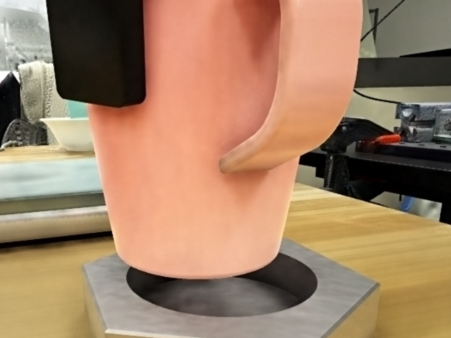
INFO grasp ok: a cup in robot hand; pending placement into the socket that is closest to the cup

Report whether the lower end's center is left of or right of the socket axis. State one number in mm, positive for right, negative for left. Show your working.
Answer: Lower end at (196, 249), socket at (218, 272)
Gap along the axis ≈ 6.5 mm
Pushed straight in, it lands at (196, 270)
Its miss has a component of 22.6 px left
Scale that way ≈ 3.36 px/mm
Offset = 22.6 / 3.36 = 6.7 mm
Answer: -6.7

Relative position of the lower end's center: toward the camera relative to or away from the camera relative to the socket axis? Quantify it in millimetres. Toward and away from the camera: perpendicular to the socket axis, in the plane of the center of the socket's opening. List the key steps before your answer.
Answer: Lower end at (196, 249), socket at (218, 272)
Gap along the axis ≈ 6.5 mm
Pushed straight in, it lands at (196, 270)
Its miss has a component of 1.9 px away from the camera
Scale that way ≈ 1.26 px/mm
Offset = 1.9 / 1.26 = 1.5 mm
Answer: 1.5 mm away

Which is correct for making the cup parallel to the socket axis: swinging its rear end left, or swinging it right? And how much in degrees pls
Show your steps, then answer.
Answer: Lower end at (196, 249)
50 mm back along its center line: (195, 72)
If it were straight, that would be at (195, 72)
The difference has a component of 0.5 px right
At about 3.77 px/mm, that's 0.5 / 3.77 = 0.1 mm
Its rear end leans asin(0.1 / 50) = 0° that way
Answer: 0°

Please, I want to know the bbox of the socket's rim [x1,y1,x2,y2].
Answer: [126, 243, 317, 317]

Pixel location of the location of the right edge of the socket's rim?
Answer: (314, 274)

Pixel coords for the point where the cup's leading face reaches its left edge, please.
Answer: (118, 248)

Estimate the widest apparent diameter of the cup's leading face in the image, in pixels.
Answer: 160

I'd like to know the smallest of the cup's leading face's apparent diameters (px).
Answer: 54

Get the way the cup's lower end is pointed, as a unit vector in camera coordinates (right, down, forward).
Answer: [0.03, 0.96, 0.27]

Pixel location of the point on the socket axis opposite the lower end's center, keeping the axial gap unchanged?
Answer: (219, 251)

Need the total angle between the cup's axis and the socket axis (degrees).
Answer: 0
